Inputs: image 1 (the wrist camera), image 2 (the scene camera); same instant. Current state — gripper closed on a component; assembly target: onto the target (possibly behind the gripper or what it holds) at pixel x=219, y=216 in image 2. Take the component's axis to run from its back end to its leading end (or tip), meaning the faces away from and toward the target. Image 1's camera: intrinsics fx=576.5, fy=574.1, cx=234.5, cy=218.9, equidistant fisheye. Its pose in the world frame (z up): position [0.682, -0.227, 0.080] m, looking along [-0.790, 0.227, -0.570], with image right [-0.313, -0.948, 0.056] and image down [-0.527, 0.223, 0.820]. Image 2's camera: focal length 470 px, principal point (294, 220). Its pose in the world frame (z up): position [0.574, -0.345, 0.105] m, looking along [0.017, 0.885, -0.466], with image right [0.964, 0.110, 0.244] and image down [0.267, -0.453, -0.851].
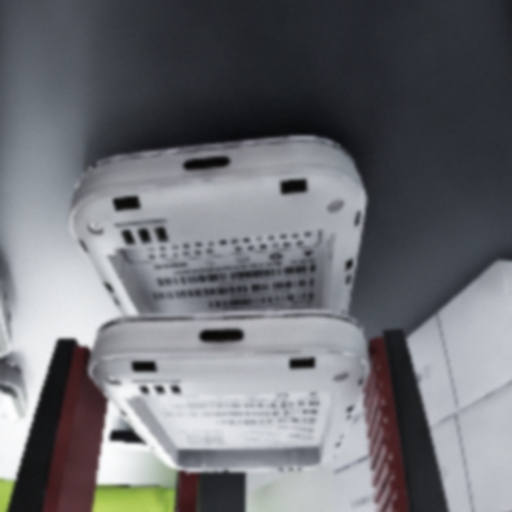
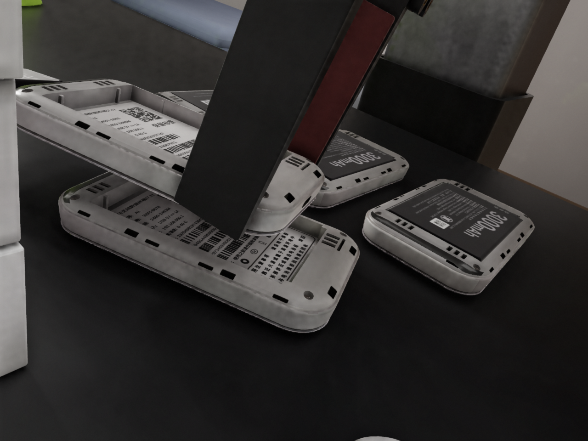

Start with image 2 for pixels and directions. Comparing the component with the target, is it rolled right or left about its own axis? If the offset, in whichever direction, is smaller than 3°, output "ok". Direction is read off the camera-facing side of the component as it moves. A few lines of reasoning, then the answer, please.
Across its leading end, its midline runs from (61, 113) to (296, 218)
Matched to the target, that would run from (60, 113) to (296, 217)
So it's rolled about 1° left
Final answer: ok

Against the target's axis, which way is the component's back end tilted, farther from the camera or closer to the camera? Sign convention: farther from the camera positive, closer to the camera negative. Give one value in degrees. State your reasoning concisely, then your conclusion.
Leading end at (172, 162)
10 mm back along its center line: (178, 138)
If it were straight, that would be at (176, 138)
The difference has a component of 0.3 px farther from the camera
At about 0.98 px/mm, that's 0.3 / 0.98 = 0.3 mm
Its back end leans asin(0.3 / 10) = 2° that way, so its leading end points closer to the camera
Final answer: +2

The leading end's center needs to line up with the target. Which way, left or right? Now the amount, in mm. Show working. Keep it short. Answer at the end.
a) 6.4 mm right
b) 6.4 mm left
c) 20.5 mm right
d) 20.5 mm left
Leading end at (172, 162), target at (219, 216)
Gap along the axis ≈ 13.6 mm
Pushed straight on, it lands at (168, 193)
Its miss has a component of 53.6 px left
Scale that way ≈ 2.61 px/mm
Offset = 53.6 / 2.61 = 20.5 mm
Final answer: c

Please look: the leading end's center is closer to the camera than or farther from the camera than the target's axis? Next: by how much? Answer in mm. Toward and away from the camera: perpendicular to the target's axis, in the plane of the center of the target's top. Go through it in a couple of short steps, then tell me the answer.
Image 2: leading end at (172, 162), target at (219, 216)
Image 1: leading end at (240, 390), target at (234, 315)
Let g be the gap along the axis, d the offset away from image 2's camera, and s the offset to the right in image 2
s ≈ -20.5 mm
In image 2 it looks 16.7 mm out along the axis: 0.87 g + 0.49 d + 0.03 s = 16.7
In image 1 it looks 0.3 mm across the axis (right is positive): -0.87 d - 0.49 s = 0.3
Solving: g = 13.6 mm, d = 11.2 mm
Final answer: 11.2 mm farther

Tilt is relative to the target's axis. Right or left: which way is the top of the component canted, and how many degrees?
Right, 4 degrees

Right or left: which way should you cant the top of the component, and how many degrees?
Left, 4 degrees
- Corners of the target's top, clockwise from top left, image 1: (65, 214), (360, 185), (330, 369), (166, 383)
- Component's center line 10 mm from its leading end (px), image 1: (240, 423)
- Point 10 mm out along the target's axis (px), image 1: (236, 350)
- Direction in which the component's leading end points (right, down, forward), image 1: [0.00, -0.80, 0.60]
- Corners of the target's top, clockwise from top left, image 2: (52, 193), (148, 152), (360, 235), (323, 309)
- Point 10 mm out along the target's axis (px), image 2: (223, 193)
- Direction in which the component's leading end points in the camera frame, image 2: [-0.30, 0.86, 0.42]
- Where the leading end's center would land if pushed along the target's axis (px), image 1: (237, 348)
